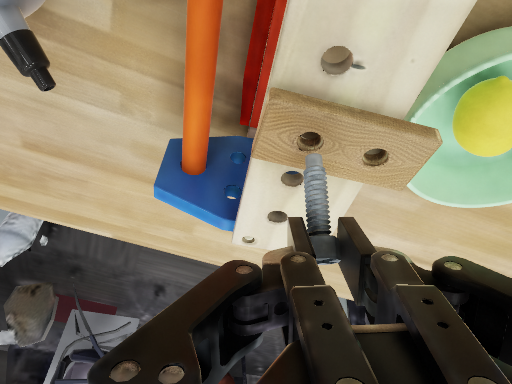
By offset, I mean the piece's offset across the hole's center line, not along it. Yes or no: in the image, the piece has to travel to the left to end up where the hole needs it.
Yes
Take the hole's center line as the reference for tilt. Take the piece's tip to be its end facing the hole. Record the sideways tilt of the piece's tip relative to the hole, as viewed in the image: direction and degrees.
Left, 2°
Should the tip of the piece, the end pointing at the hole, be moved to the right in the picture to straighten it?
Yes
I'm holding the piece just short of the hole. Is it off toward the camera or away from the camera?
It's off away from the camera.
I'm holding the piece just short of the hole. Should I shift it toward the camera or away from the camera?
I should shift it toward the camera.
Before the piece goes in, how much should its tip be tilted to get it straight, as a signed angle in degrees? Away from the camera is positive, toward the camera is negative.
+20°
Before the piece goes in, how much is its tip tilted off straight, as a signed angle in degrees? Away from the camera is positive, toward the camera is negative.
-20°
